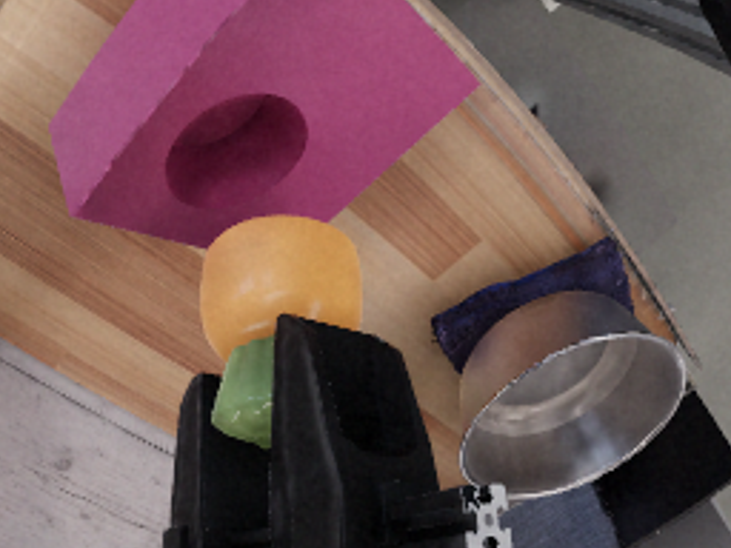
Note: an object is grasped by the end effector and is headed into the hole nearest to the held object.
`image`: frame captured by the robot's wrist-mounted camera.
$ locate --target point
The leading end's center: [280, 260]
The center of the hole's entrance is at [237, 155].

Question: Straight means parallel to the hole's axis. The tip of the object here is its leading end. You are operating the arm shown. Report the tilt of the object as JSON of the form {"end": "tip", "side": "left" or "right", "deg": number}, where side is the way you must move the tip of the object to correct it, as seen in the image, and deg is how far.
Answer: {"end": "tip", "side": "left", "deg": 21}
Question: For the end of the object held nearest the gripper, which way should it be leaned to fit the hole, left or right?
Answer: right
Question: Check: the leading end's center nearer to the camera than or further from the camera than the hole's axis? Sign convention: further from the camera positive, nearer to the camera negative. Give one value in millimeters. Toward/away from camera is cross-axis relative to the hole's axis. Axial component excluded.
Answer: 8.9
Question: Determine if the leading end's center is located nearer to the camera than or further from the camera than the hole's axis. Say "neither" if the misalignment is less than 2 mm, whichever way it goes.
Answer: further
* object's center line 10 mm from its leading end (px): [281, 295]
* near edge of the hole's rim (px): [211, 105]
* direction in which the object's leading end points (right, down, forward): [-0.01, -0.89, 0.46]
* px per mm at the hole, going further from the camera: 2.6
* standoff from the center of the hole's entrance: 28.4 mm
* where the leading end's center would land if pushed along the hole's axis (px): [238, 179]
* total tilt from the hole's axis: 22°
